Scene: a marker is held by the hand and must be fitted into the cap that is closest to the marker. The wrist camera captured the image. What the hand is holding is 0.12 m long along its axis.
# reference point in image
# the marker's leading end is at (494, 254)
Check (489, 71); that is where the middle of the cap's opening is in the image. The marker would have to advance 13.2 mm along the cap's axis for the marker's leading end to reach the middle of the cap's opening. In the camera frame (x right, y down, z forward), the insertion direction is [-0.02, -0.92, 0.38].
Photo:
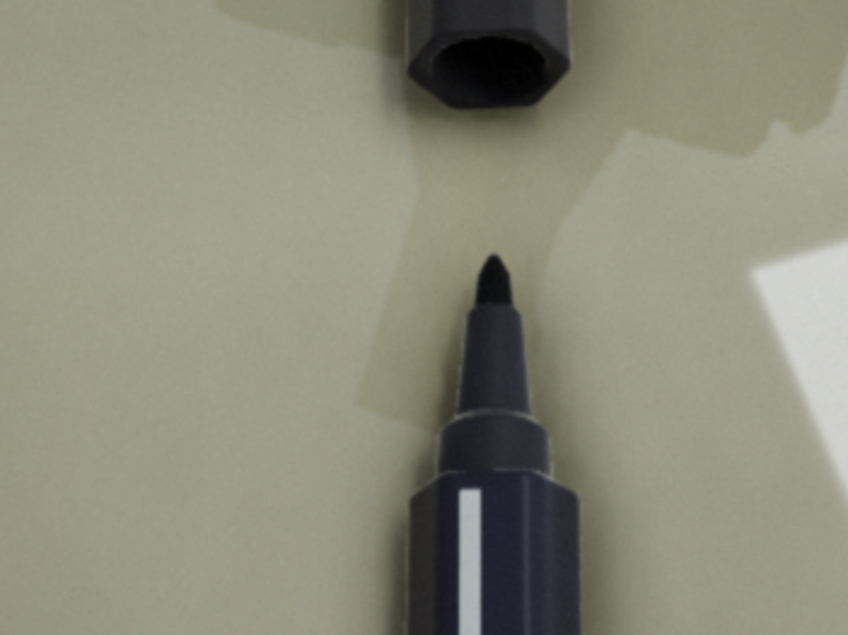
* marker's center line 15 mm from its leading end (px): (494, 458)
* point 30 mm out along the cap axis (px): (496, 471)
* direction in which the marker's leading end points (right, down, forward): [0.00, -0.92, 0.38]
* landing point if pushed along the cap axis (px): (490, 89)

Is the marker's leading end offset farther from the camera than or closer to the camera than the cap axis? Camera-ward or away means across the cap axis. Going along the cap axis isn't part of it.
farther

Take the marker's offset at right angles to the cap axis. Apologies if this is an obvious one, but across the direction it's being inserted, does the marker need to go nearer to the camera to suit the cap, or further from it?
nearer
